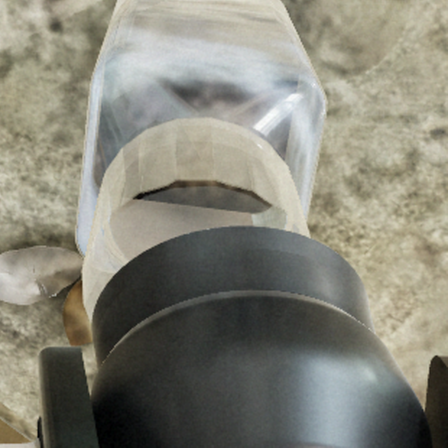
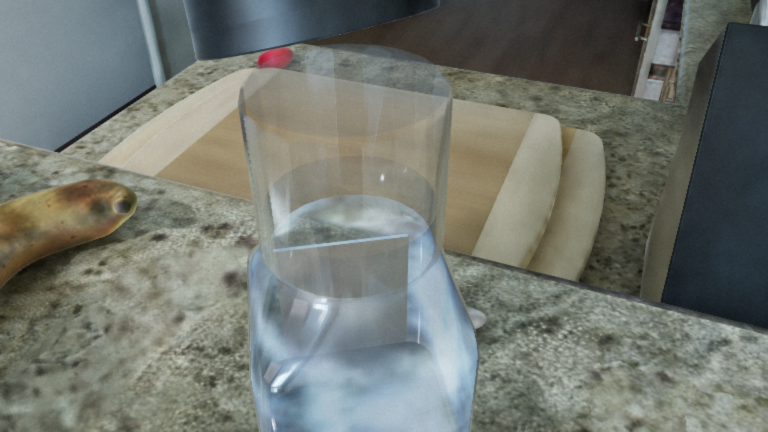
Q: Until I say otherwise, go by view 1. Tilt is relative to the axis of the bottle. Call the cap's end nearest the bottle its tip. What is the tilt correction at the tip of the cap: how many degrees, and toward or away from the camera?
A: 20° away from the camera
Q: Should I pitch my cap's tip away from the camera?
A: Yes.
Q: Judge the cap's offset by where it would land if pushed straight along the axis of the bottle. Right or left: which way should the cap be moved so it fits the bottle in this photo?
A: left
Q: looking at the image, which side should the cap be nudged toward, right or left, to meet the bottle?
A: left
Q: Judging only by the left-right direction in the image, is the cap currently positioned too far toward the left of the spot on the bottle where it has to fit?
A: No
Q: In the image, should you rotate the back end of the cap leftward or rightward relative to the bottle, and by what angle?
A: Leftward, 5°
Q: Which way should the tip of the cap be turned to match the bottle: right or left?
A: Right
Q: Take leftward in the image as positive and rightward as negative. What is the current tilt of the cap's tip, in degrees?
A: 5°
